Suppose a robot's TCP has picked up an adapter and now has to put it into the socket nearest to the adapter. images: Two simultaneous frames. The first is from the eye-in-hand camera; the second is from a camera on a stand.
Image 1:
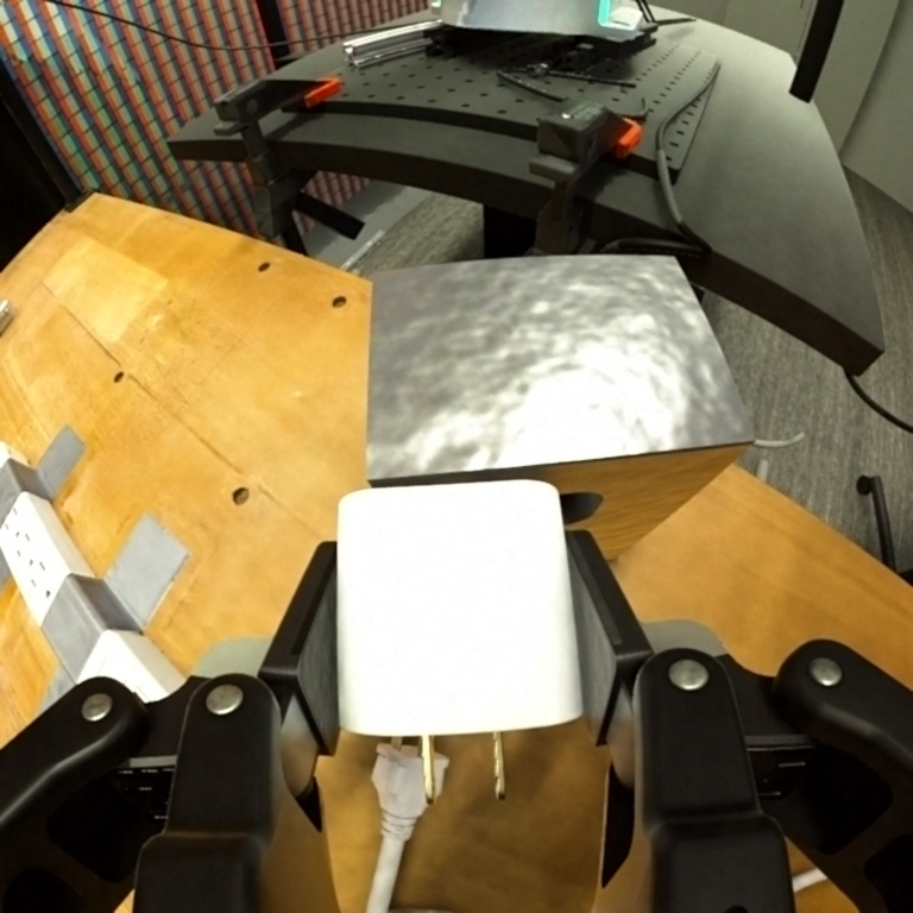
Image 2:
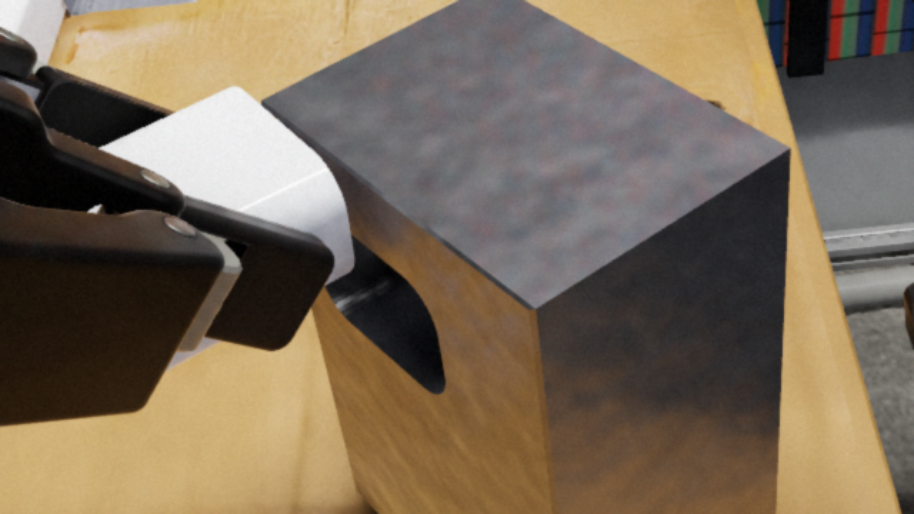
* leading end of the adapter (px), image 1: [449, 509]
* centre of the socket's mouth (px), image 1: [516, 517]
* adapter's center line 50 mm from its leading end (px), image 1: [464, 763]
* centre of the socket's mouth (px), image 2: [374, 300]
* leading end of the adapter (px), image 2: [290, 177]
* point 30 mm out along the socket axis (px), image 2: [244, 377]
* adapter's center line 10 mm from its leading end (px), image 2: [245, 200]
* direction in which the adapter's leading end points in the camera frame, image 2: [0.80, -0.45, 0.40]
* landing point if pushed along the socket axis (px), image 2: [308, 168]
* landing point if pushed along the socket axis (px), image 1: [447, 490]
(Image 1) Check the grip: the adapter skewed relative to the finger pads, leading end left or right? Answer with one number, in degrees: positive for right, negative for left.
0
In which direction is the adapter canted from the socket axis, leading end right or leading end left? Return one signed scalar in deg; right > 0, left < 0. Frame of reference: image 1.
1
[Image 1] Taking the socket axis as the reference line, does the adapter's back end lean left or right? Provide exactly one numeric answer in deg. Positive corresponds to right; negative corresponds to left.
-1
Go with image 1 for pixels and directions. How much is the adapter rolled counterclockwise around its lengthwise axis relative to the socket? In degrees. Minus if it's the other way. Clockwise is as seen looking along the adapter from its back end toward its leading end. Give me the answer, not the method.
-3
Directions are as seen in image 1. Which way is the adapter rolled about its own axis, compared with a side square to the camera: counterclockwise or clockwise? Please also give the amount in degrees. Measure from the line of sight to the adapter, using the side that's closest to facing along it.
counterclockwise, 1°
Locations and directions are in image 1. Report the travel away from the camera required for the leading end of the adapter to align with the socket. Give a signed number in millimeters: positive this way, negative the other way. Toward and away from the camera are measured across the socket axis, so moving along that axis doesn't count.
25
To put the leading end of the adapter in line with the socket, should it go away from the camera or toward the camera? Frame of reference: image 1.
away
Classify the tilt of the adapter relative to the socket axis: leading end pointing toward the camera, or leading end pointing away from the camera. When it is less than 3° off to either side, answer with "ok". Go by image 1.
ok
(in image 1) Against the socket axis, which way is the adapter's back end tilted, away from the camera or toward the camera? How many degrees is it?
toward, 1°
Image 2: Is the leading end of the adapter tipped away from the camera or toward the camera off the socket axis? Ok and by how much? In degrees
0°
